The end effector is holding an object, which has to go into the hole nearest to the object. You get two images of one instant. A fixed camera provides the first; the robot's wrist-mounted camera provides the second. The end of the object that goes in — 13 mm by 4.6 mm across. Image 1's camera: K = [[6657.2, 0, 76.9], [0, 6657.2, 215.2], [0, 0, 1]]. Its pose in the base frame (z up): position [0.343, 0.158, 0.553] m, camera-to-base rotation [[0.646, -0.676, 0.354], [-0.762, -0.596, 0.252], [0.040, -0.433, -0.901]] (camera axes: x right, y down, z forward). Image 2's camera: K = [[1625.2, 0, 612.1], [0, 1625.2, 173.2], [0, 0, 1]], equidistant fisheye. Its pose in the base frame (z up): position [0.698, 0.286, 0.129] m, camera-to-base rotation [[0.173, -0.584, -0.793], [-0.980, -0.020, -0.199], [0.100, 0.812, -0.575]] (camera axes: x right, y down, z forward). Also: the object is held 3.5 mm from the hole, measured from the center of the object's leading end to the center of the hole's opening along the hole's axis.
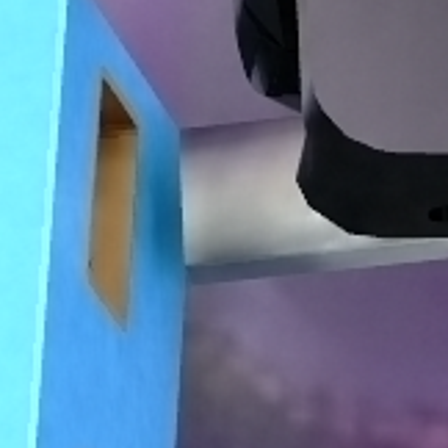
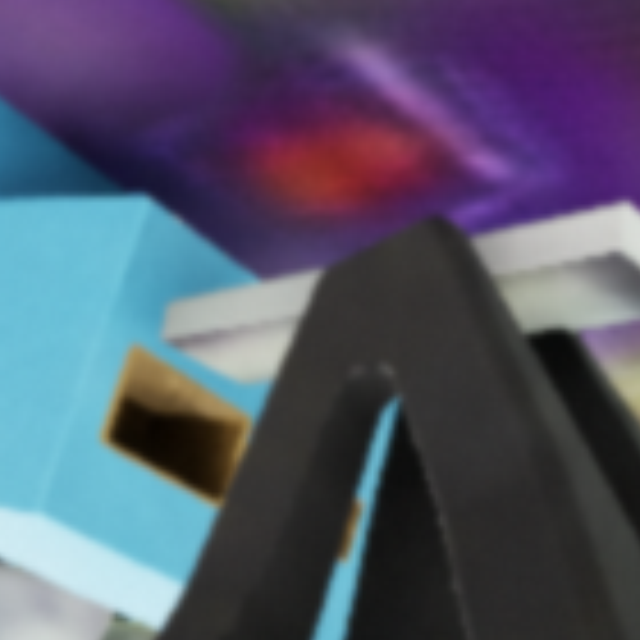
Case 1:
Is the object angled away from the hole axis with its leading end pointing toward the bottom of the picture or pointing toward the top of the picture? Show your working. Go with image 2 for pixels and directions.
Leading end at (208, 344)
50 mm back along its center line: (615, 267)
If it were straight, that would be at (627, 361)
The difference has a component of 92.3 px toward the top of the picture
At about 11.57 px/mm, that's 92.3 / 11.57 = 8.0 mm
Its back end leans asin(8.0 / 50) = 9° that way, so its leading end points toward the bottom of the picture
=> down
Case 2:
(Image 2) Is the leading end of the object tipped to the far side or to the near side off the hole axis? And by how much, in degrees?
2° to the far side
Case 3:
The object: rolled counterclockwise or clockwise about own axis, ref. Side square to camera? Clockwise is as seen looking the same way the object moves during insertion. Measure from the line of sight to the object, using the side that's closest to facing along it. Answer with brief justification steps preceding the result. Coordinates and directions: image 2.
Across its leading end, its midline runs from (204, 364) to (212, 324)
Square to the camera, that would run from (212, 365) to (204, 322)
So it's rolled about 29° clockwise
=> clockwise
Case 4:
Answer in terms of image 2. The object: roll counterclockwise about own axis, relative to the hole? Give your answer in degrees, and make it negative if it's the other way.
3
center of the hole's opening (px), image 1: (114, 199)
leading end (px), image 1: (186, 207)
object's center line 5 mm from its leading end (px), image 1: (244, 201)
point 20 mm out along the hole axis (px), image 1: (343, 177)
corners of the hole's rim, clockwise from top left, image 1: (102, 74), (138, 128), (125, 323), (89, 271)
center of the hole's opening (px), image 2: (179, 429)
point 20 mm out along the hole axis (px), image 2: (323, 443)
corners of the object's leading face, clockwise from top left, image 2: (168, 299), (254, 347), (247, 386), (160, 340)
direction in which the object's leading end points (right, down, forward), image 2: [-0.84, 0.19, 0.50]
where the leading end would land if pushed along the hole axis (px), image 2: (185, 342)
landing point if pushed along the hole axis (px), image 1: (147, 210)
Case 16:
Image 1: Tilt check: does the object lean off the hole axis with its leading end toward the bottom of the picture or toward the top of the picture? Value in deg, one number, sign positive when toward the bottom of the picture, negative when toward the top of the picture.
1
